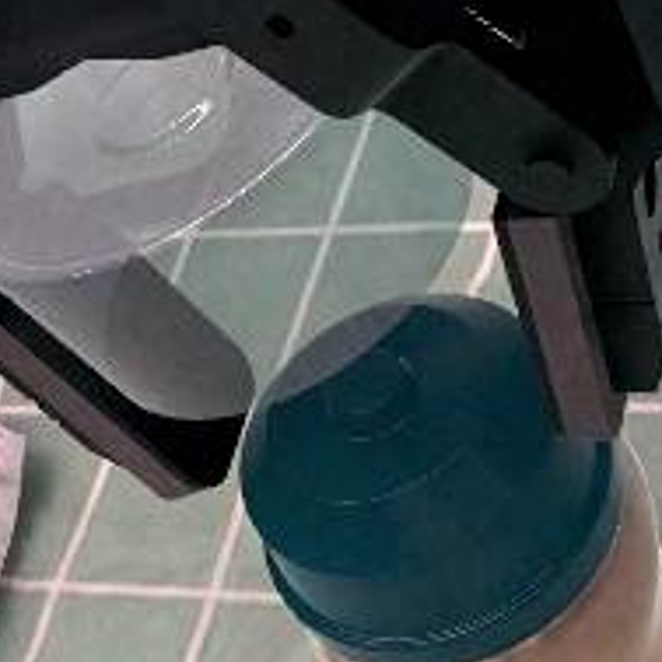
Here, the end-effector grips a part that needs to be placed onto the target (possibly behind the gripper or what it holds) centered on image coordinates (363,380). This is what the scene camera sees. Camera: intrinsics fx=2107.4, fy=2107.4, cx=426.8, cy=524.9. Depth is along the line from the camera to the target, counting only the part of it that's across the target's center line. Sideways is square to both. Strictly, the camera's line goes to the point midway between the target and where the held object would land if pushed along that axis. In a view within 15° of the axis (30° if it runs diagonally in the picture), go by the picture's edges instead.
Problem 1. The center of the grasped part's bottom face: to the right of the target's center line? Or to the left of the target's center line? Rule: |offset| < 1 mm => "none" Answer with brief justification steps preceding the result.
Leading end at (282, 250), target at (363, 380)
Gap along the axis ≈ 24.8 mm
Pushed straight on, it lands at (364, 378)
Its miss has a component of 1.5 px to the right
Scale that way ≈ 8.27 px/mm
Offset = 1.5 / 8.27 = 0.2 mm
=> none

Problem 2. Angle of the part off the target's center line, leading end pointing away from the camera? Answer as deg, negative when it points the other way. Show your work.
Leading end at (282, 250)
20 mm back along its center line: (186, 124)
If it were straight, that would be at (205, 130)
The difference has a component of 17.6 px further from the camera
At about 6.1 px/mm, that's 17.6 / 6.1 = 2.9 mm
Its top leans asin(2.9 / 20) = 8° that way, so its leading end points nearer to the camera
=> -8

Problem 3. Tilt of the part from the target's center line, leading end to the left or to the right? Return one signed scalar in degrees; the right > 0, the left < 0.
4

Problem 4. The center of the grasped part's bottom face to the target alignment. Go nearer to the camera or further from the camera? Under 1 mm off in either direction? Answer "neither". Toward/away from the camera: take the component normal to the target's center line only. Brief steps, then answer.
Leading end at (282, 250), target at (363, 380)
Gap along the axis ≈ 24.8 mm
Pushed straight on, it lands at (364, 378)
Its miss has a component of 1.6 px further from the camera
Scale that way ≈ 6.04 px/mm
Offset = 1.6 / 6.04 = 0.3 mm
=> neither

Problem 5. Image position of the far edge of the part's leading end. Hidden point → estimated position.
(222, 153)

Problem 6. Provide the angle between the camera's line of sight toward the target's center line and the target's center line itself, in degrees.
43 degrees

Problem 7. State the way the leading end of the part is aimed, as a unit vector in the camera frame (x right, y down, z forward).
[0.46, 0.58, 0.68]

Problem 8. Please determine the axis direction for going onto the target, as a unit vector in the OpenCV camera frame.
[0.35, 0.52, 0.78]

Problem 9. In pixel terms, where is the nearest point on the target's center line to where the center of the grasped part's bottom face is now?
(281, 252)
